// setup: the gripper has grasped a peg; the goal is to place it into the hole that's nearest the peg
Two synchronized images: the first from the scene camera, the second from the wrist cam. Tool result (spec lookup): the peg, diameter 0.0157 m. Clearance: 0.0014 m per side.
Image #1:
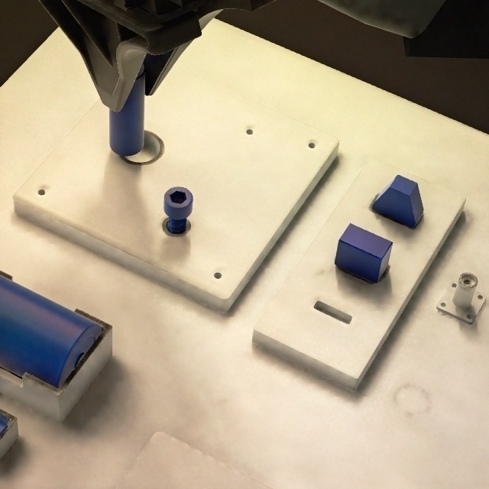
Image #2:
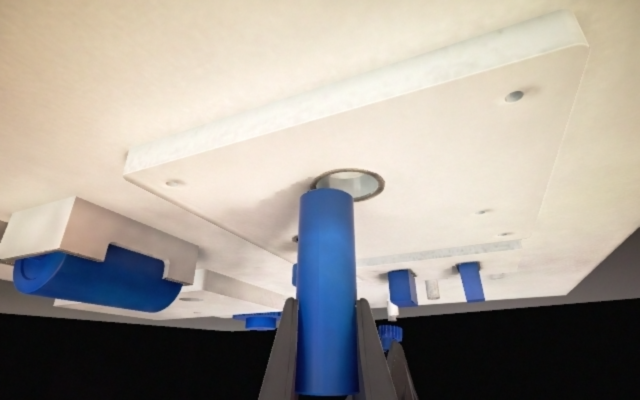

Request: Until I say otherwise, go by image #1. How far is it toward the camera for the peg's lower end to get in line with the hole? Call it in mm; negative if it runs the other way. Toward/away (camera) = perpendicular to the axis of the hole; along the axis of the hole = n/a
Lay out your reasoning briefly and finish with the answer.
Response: Image #1: leading end at (126, 144), hole at (139, 147)
Image #2: leading end at (326, 199), hole at (347, 187)
Let g be the gap along the axis, d the offset away from image #1's camera, and s the offset to the right in image #1
s ≈ -6.0 mm
In image #1 it looks 1.5 mm out along the axis: 0.67 g + 0.74 d = 1.5
In image #2 it looks 3.3 mm out along the axis: 0.89 g - 0.35 d + 0.29 s = 3.3
Solving: g = 4.8 mm, d = -2.3 mm
Answer: -2.3
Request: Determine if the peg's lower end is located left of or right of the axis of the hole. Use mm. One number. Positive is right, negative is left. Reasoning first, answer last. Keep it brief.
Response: Leading end at (126, 144), hole at (139, 147)
Gap along the axis ≈ 4.8 mm
Pushed straight in, it lands at (126, 151)
Its miss has a component of 13.2 px left
Scale that way ≈ 2.18 px/mm
Offset = 13.2 / 2.18 = 6.1 mm
Answer: -6.1
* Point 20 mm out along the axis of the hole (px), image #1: (140, 117)
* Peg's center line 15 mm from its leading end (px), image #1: (126, 121)
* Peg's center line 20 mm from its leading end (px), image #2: (326, 267)
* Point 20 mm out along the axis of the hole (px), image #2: (349, 251)
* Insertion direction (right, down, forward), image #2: [0.00, -0.90, 0.43]
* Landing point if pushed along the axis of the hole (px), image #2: (326, 184)
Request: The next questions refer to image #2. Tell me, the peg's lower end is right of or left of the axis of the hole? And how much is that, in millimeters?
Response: Left, 6.2 mm
